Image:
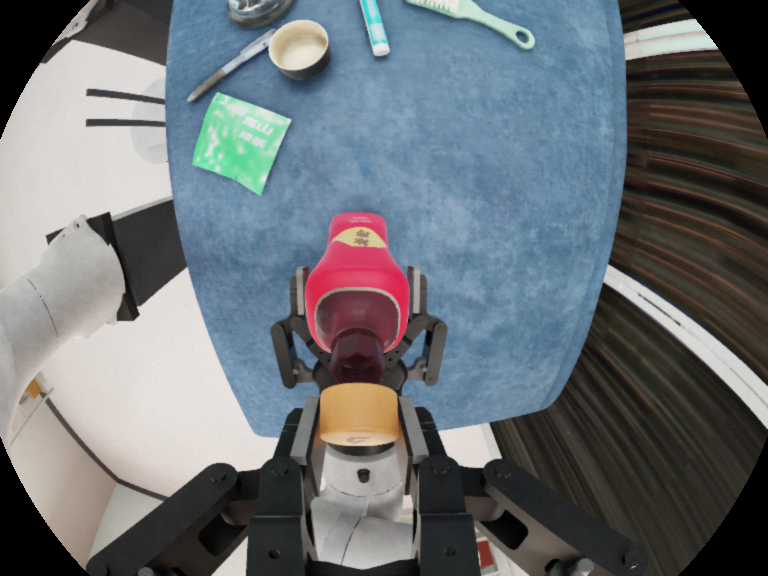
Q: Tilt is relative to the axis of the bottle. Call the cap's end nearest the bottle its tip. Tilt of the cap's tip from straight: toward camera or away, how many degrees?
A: Toward, 22°

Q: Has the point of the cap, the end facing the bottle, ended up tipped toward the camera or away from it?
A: Toward the camera

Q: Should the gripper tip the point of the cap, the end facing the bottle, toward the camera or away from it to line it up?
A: Away from it

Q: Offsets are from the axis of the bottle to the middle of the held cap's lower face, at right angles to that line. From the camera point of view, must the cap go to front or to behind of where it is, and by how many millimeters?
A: To behind, 2.5 mm

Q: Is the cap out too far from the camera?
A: No

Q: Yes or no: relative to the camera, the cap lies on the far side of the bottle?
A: No
